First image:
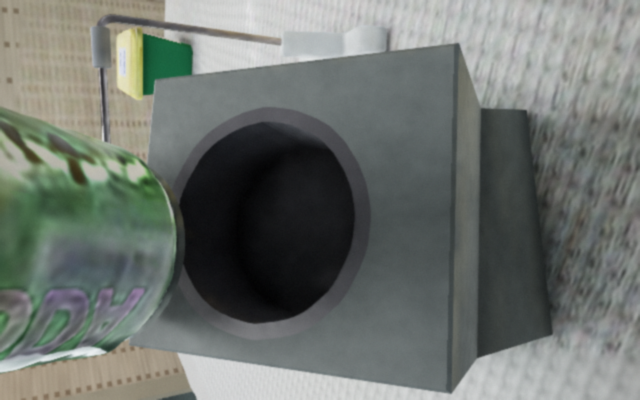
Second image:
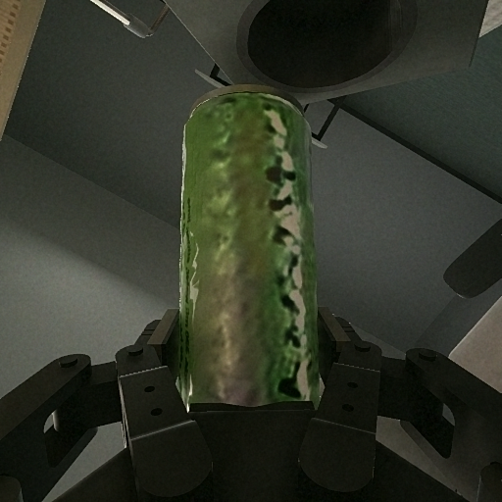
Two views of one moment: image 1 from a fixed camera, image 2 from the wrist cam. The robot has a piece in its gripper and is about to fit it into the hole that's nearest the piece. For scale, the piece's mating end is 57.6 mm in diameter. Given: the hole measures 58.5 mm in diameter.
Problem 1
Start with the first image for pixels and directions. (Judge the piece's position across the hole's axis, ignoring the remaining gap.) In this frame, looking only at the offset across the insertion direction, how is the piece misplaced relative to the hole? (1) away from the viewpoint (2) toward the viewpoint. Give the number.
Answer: 1
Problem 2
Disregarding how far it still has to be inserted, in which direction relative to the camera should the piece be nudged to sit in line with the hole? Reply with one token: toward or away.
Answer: toward
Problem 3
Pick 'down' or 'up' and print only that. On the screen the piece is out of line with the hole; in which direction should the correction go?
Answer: up
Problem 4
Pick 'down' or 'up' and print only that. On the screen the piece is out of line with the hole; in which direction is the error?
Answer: down
